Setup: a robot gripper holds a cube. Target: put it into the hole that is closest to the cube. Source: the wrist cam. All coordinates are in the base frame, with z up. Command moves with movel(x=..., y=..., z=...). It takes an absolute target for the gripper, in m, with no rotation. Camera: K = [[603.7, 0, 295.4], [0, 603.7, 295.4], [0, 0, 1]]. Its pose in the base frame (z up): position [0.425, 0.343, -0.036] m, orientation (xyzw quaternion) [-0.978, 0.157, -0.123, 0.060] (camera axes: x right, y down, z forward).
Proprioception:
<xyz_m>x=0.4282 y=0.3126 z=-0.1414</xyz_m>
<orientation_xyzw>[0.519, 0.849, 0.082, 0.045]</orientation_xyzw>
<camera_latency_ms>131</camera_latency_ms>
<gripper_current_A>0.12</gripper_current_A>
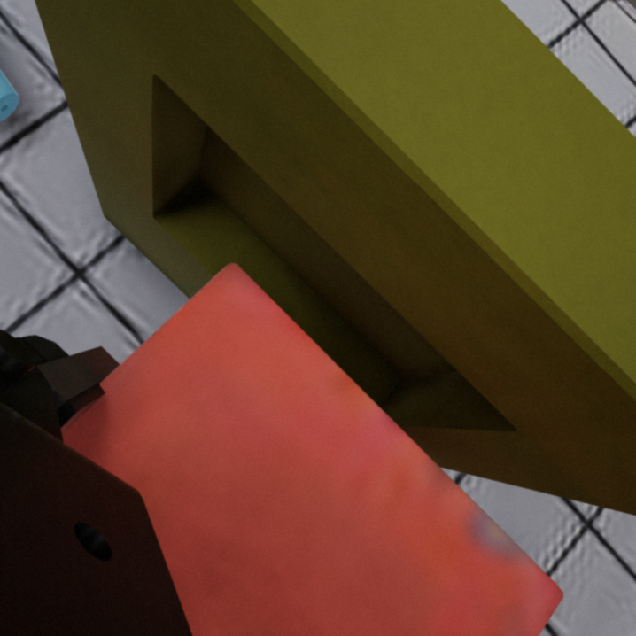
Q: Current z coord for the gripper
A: -0.1414 m
